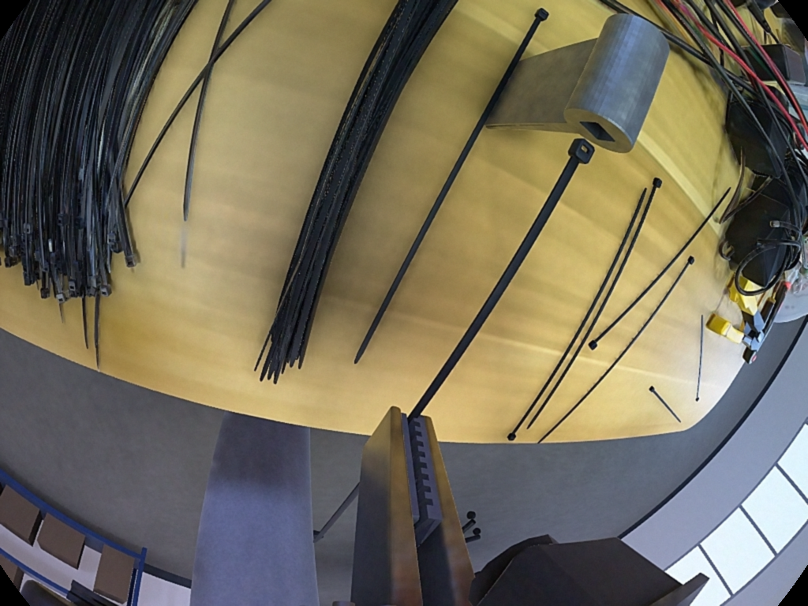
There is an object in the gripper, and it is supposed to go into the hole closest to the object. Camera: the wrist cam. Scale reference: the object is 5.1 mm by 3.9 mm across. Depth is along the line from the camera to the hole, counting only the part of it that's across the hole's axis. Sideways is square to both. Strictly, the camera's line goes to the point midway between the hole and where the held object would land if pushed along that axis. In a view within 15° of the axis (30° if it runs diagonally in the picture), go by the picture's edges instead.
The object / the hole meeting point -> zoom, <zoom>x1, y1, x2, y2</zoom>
<zoom>550, 90, 680, 220</zoom>
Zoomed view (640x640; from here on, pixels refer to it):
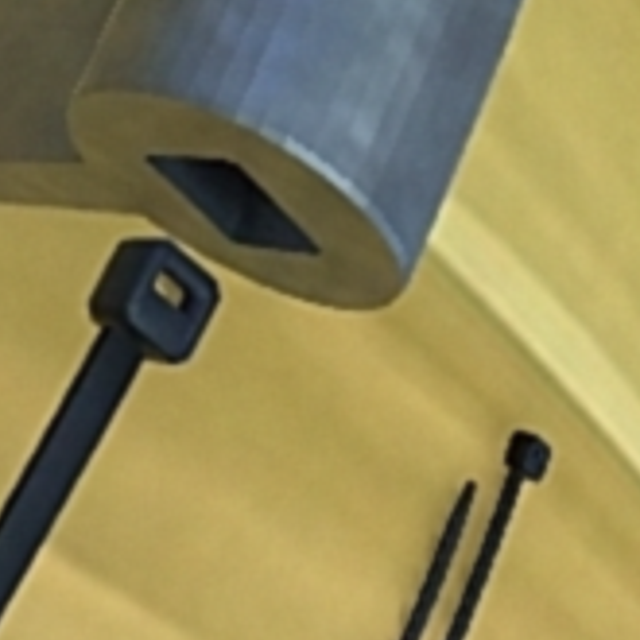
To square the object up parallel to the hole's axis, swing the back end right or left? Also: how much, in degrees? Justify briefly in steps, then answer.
Leading end at (176, 258)
10 mm back along its center line: (92, 415)
If it were straight, that would be at (97, 418)
The difference has a component of 5.5 px left
At about 19.69 px/mm, that's 5.5 / 19.69 = 0.3 mm
Its back end leans asin(0.3 / 10) = 2° that way, so its leading end points right
Answer: Right, 2°
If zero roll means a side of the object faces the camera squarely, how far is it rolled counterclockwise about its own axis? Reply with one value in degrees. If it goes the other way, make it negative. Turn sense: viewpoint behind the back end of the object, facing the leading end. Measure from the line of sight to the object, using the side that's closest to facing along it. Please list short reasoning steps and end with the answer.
Across its leading end, its midline runs from (142, 229) to (208, 287)
Square to the camera, that would run from (133, 233) to (218, 284)
So it's rolled about 31° clockwise
Answer: -31
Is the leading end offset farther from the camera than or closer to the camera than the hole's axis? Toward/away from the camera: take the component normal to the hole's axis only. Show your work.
Leading end at (176, 258), hole at (233, 204)
Gap along the axis ≈ 6.1 mm
Pushed straight in, it lands at (219, 166)
Its miss has a component of 26.3 px closer to the camera
Scale that way ≈ 6.79 px/mm
Offset = 26.3 / 6.79 = 3.9 mm
Answer: Closer
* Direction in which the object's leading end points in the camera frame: [0.46, -0.82, -0.34]
